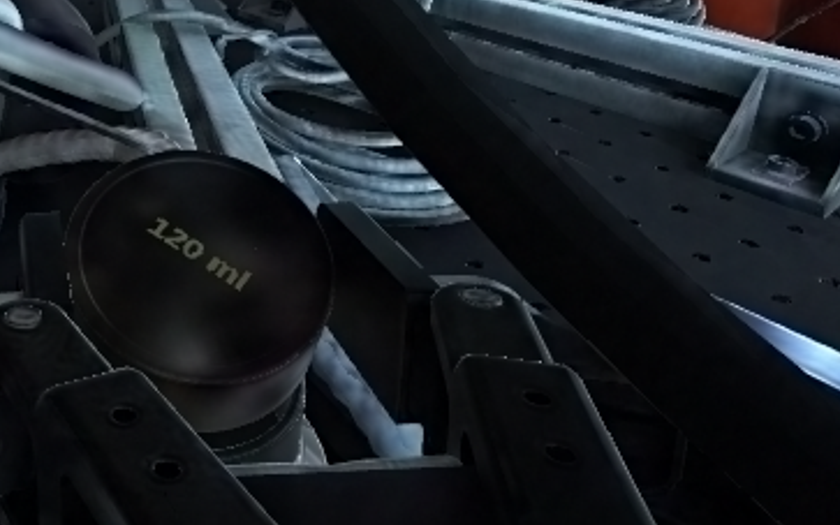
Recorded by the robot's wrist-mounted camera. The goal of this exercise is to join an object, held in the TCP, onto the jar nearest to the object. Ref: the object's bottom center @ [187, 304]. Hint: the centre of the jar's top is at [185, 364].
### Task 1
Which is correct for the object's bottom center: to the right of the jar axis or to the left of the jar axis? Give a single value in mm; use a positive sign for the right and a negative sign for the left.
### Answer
-0.2
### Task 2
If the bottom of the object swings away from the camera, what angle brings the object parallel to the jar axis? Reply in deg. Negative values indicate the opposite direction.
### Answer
-21.5
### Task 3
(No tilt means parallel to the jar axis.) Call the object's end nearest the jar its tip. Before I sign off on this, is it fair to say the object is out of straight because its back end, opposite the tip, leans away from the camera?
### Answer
No
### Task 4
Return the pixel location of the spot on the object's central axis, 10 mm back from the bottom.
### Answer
[194, 273]
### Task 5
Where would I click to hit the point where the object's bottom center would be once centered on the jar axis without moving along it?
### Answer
[188, 303]
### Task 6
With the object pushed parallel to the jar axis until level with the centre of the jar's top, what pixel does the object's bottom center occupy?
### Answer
[184, 364]
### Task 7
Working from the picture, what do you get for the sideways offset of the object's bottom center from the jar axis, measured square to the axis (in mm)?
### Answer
0.3
